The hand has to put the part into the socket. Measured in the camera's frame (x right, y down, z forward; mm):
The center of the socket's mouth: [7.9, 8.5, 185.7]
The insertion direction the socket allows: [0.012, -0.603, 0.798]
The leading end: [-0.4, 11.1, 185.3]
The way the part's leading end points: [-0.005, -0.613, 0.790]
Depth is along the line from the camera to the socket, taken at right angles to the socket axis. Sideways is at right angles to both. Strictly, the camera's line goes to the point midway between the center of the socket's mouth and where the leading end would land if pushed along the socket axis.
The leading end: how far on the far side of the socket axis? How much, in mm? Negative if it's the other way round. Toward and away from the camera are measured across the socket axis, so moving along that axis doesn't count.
1.7
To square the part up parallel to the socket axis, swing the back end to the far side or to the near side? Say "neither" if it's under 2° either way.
neither
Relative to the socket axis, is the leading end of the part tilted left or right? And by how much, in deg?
left, 1.0°
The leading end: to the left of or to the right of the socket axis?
left
